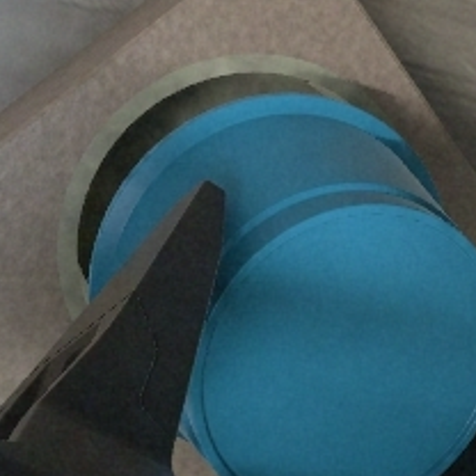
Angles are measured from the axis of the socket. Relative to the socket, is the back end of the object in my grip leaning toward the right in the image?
Yes

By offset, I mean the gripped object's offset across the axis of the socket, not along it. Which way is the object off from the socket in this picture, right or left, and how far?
Left, 1 mm

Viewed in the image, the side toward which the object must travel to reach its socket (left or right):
Right

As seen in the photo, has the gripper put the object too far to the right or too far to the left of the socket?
It has put it too far to the left.

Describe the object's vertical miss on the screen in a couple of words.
Too far up

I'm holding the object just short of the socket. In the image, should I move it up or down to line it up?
down
